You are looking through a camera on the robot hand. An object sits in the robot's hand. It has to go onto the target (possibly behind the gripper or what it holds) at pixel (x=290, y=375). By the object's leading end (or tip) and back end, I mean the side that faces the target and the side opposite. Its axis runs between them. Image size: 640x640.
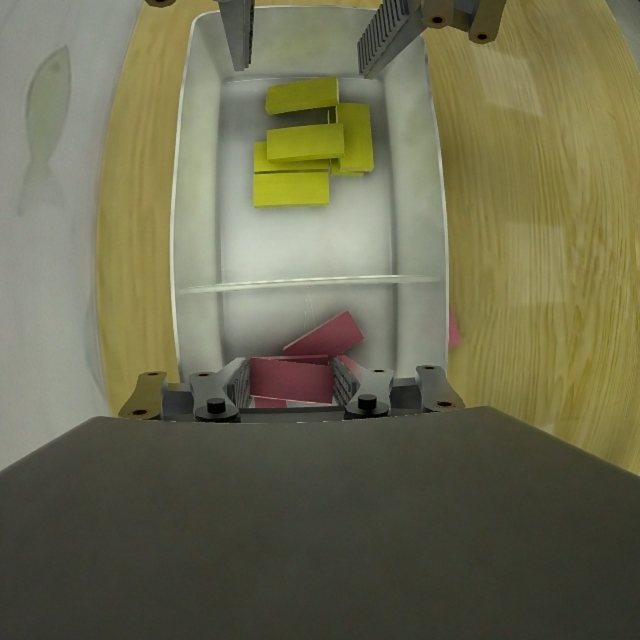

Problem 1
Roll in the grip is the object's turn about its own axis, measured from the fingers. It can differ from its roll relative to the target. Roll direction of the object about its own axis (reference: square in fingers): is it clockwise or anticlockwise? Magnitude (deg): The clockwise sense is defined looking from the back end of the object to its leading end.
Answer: 8 degrees clockwise
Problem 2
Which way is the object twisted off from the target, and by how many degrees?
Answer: Clockwise, 9°
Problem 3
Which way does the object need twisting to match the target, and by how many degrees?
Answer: Counterclockwise, 9°
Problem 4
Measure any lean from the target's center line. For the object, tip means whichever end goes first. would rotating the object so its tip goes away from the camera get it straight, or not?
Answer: no
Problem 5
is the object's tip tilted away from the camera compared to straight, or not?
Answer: yes
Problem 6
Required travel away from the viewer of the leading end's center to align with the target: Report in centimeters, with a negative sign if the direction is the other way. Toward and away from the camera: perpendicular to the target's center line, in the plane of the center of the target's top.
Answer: 0.00
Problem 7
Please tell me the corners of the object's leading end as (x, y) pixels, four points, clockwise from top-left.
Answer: x=252, y=359, x=333, y=368, x=330, y=404, x=247, y=395
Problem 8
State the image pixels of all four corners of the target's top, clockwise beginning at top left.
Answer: x=250, y=359, x=328, y=356, x=329, y=389, x=252, y=393
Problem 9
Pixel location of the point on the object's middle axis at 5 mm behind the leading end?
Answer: x=290, y=381
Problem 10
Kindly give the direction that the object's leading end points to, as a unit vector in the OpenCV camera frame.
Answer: [-0.08, 0.31, 0.95]
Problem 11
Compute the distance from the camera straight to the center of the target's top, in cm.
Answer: 19.0 cm
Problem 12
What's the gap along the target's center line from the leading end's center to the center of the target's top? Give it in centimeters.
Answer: 1.32 cm
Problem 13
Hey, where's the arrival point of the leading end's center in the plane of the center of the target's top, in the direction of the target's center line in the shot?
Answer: x=291, y=375
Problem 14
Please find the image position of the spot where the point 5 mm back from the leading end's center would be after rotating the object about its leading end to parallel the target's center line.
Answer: x=290, y=385
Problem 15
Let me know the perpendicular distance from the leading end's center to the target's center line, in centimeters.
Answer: 0.04
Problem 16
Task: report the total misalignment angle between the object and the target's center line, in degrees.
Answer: 25
